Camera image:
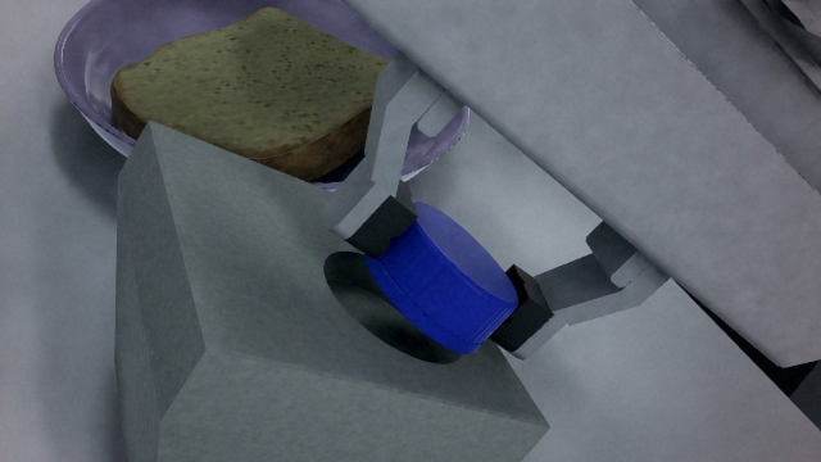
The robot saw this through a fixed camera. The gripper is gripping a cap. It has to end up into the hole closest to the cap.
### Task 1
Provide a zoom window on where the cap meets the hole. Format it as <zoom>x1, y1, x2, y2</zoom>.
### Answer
<zoom>220, 132, 550, 462</zoom>
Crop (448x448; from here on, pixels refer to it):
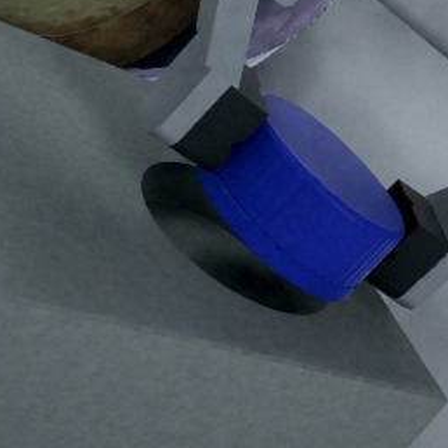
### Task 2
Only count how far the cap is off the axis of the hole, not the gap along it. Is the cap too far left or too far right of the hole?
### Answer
right
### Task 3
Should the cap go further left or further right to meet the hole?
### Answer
left
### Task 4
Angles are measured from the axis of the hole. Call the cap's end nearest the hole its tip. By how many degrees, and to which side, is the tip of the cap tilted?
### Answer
8° to the left
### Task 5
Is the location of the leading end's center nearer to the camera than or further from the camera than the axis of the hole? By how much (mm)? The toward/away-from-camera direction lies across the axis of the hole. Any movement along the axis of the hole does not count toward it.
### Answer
0.1 mm nearer
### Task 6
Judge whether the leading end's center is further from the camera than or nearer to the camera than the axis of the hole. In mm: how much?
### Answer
0.1 mm nearer
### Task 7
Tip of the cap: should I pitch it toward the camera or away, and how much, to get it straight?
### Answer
Away, 4°
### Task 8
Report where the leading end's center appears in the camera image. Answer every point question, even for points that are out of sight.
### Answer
(272, 224)
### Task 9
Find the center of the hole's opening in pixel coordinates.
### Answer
(238, 234)
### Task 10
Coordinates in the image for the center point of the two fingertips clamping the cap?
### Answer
(274, 214)
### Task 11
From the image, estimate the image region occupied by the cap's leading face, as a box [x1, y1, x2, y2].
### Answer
[194, 150, 346, 302]
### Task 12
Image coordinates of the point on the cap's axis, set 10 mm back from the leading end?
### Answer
(306, 189)
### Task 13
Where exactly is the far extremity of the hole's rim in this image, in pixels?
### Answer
(263, 201)
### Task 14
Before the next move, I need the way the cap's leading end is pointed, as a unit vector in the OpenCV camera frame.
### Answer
[-0.66, 0.70, 0.27]
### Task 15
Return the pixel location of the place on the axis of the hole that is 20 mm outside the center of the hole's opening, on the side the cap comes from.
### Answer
(294, 158)
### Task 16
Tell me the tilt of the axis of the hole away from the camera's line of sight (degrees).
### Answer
66
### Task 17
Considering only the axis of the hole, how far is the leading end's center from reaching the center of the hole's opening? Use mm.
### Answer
6.2 mm
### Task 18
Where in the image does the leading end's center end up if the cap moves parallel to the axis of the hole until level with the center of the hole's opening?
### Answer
(255, 247)
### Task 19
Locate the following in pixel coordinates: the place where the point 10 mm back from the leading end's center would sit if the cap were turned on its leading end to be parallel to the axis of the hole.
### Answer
(300, 185)
